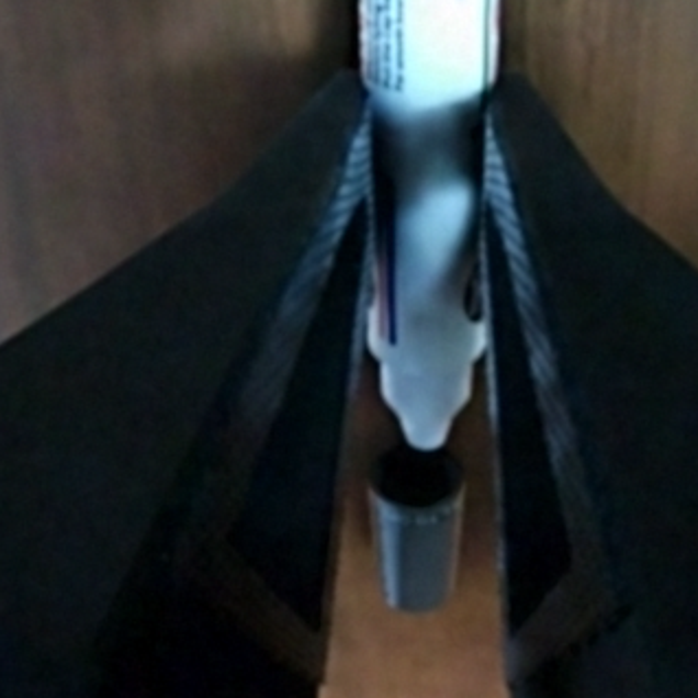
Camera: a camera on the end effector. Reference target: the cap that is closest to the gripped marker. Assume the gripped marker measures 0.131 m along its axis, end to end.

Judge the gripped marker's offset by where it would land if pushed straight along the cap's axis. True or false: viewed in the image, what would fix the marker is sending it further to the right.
False

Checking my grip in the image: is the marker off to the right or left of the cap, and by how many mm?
Right, 1.5 mm
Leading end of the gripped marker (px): (425, 461)
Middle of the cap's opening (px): (416, 474)
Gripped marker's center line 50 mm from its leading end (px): (427, 206)
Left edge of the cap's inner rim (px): (374, 473)
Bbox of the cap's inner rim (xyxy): [374, 445, 458, 504]
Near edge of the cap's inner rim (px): (415, 505)
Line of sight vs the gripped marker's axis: 40°
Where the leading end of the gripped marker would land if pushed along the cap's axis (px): (425, 476)
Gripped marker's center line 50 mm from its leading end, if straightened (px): (428, 208)
